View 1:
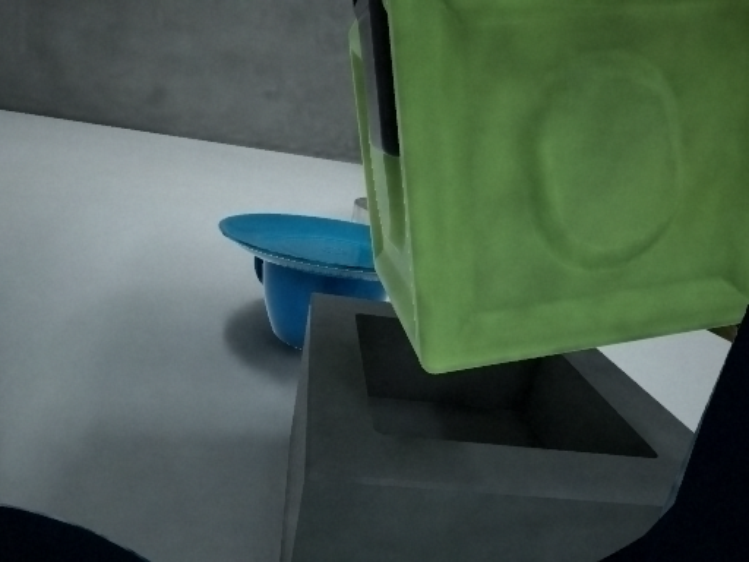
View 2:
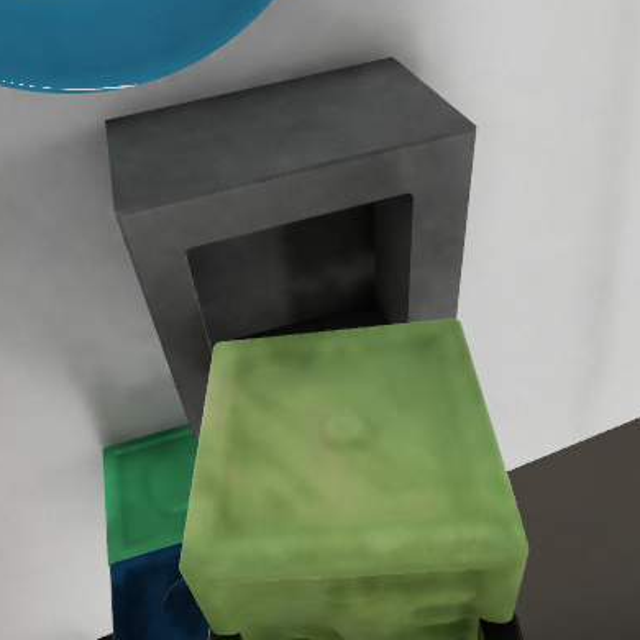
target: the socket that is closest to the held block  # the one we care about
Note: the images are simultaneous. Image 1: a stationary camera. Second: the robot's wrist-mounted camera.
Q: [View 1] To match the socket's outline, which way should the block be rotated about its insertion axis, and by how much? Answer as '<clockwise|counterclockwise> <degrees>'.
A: clockwise 2.0
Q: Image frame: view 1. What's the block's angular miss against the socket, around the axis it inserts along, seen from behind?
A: 2.0 degrees counterclockwise
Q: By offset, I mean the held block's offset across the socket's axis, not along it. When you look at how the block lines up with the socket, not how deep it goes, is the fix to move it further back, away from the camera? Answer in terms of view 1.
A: Yes
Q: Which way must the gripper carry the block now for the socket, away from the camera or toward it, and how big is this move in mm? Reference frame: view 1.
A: Away from the camera, 11.1 mm.
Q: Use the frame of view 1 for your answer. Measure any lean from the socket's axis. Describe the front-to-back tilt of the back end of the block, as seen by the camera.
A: Leaning toward the camera
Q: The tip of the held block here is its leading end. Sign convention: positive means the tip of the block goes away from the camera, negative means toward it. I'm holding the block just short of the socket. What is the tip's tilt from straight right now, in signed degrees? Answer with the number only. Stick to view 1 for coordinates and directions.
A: 5.7
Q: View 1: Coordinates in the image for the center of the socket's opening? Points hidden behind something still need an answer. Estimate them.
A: [481, 372]
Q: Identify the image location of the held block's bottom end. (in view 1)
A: [529, 292]
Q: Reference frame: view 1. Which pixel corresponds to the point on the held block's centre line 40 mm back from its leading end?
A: [526, 73]
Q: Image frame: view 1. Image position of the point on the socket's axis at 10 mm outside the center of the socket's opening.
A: [491, 333]
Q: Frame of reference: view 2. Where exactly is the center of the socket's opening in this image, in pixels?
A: [310, 308]
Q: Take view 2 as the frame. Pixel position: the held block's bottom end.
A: [343, 406]
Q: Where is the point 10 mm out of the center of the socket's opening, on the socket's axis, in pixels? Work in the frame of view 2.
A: [321, 332]
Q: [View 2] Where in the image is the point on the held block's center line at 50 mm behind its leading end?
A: [357, 614]
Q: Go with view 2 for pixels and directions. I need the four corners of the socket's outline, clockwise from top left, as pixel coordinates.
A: [182, 249], [413, 191], [407, 353], [225, 404]
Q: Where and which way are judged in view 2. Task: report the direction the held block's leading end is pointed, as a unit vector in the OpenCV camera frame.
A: [0.03, -0.66, 0.75]
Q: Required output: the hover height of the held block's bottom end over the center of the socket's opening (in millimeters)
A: 24.5 mm
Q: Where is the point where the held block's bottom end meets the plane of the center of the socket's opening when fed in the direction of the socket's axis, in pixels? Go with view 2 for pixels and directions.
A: [314, 340]
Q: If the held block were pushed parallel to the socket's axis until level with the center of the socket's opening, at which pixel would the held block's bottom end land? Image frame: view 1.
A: [498, 401]
